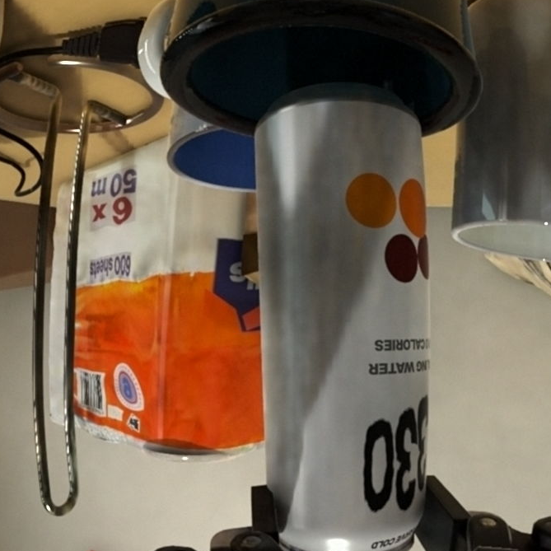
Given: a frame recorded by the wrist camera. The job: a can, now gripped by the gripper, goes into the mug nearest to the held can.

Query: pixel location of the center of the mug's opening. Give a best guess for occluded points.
(318,93)
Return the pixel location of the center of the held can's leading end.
(336,111)
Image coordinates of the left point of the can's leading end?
(266,114)
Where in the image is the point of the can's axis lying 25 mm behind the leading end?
(341,178)
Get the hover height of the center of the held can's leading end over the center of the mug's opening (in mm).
4.6
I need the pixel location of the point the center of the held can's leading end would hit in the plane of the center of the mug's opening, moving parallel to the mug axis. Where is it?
(336,99)
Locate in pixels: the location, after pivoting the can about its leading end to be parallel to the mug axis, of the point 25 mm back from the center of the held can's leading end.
(333,178)
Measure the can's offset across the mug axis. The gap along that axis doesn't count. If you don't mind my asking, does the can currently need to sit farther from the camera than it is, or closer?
closer
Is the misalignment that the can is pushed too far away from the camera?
Yes
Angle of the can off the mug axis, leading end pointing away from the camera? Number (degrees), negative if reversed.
0
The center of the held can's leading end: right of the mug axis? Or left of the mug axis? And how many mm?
6.1 mm right
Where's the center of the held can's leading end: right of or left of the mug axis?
Right
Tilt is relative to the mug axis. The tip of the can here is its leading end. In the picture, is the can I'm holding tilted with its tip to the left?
Yes
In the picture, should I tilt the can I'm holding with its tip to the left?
No
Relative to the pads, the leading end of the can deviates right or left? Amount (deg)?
1° left
